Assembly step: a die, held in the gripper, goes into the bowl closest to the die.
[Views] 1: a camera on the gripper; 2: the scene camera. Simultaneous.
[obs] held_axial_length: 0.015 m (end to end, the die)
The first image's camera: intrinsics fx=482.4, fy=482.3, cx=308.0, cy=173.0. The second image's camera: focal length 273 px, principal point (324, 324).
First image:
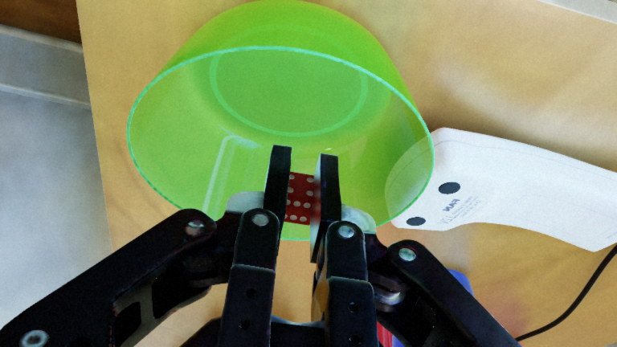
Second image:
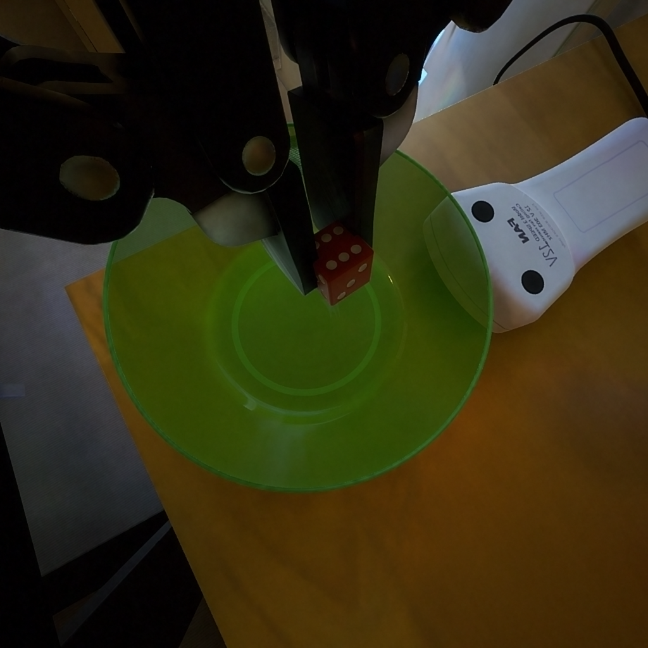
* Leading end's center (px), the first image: (296, 185)
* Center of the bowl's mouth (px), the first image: (280, 167)
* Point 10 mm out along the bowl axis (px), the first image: (278, 188)
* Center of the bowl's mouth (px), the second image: (305, 280)
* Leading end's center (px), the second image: (337, 277)
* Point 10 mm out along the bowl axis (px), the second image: (305, 267)
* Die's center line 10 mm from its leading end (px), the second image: (335, 257)
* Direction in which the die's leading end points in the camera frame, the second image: [0.08, 0.38, 0.92]
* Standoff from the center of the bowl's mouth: 0.3 cm
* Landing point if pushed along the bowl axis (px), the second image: (336, 281)
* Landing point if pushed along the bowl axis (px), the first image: (297, 178)

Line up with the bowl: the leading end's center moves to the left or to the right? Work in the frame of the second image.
Left

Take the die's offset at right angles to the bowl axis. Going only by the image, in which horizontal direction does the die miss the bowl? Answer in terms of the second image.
Rightward

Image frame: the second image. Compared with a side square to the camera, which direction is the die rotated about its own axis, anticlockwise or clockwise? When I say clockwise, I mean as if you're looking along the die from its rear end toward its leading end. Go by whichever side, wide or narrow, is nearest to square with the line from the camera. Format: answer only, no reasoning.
Anticlockwise

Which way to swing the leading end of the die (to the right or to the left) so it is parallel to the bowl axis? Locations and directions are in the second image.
Left

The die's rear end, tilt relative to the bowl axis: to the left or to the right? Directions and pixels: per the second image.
Left

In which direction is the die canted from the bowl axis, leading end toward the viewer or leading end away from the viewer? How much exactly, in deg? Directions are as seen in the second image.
Toward, 10°

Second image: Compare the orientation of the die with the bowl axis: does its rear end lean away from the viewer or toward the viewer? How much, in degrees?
Away, 10°
